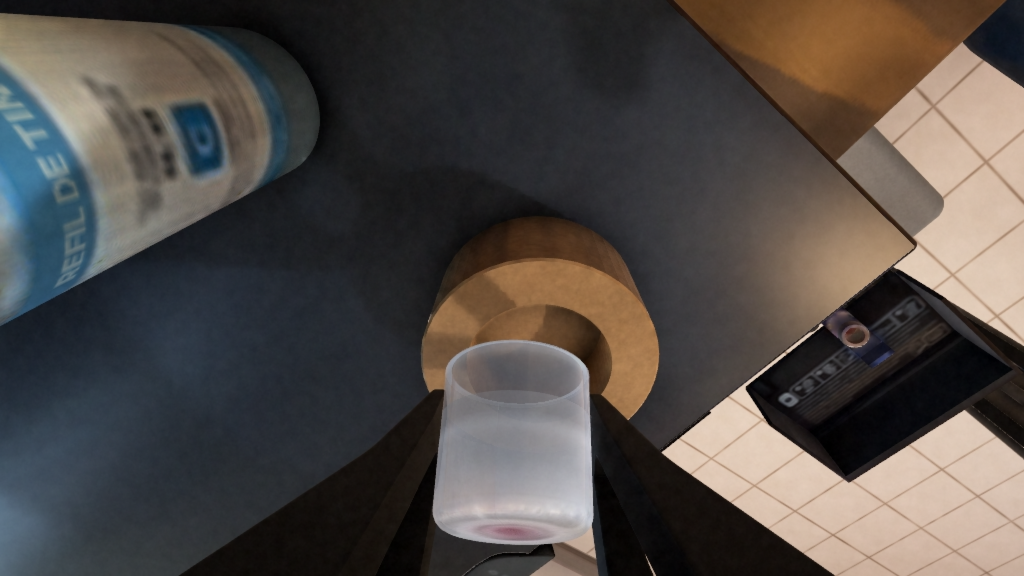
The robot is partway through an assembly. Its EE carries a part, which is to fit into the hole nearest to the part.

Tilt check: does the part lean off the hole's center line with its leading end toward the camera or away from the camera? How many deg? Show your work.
If it were straight, the part would be seen about 38° from end-on
It's seen about 63° from end-on
Its back end leans 63 - 38 = 25° away from the camera, so its leading end points toward the camera
Answer: Toward, 25°
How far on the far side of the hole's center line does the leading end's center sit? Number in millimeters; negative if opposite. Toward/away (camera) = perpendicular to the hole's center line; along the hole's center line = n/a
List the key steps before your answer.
Leading end at [517, 376], hole at [539, 367]
Gap along the axis ≈ 9.8 mm
Pushed straight in, it lands at [517, 353]
Its miss has a component of 14.3 px toward the camera
Scale that way ≈ 3.04 px/mm
Offset = 14.3 / 3.04 = 4.7 mm
Answer: -4.7
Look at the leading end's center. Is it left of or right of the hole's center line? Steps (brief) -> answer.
Leading end at [517, 376], hole at [539, 367]
Gap along the axis ≈ 9.8 mm
Pushed straight in, it lands at [517, 353]
Its miss has a component of 21.1 px left
Scale that way ≈ 3.71 px/mm
Offset = 21.1 / 3.71 = 5.7 mm
Answer: Left
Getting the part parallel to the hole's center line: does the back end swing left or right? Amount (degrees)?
Right, 1°
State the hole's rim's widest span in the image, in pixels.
145 px
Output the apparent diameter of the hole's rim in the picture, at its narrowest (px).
118 px
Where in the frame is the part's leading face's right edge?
[589, 377]
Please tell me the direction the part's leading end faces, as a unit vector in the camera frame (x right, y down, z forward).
[0.03, -0.79, 0.61]
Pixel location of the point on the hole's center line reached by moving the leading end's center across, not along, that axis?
[540, 391]
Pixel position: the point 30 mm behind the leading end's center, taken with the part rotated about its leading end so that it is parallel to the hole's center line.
[514, 473]
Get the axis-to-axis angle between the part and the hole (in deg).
25°
